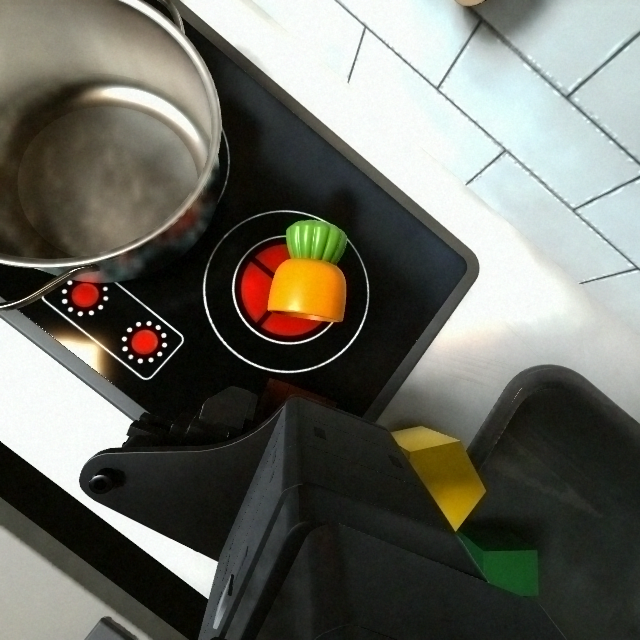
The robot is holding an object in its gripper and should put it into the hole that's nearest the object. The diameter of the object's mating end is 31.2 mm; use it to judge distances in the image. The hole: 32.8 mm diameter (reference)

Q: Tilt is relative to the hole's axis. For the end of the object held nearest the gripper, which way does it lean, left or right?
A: left

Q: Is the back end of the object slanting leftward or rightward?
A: It slants leftward.

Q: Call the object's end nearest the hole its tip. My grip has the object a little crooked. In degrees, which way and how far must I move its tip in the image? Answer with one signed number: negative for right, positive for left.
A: 13°

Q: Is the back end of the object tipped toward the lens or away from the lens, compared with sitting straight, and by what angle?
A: Toward the lens, 10°

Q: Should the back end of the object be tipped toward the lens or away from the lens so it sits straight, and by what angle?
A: Away from the lens, 10°

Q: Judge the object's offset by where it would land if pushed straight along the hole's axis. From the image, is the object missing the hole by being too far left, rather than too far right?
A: No
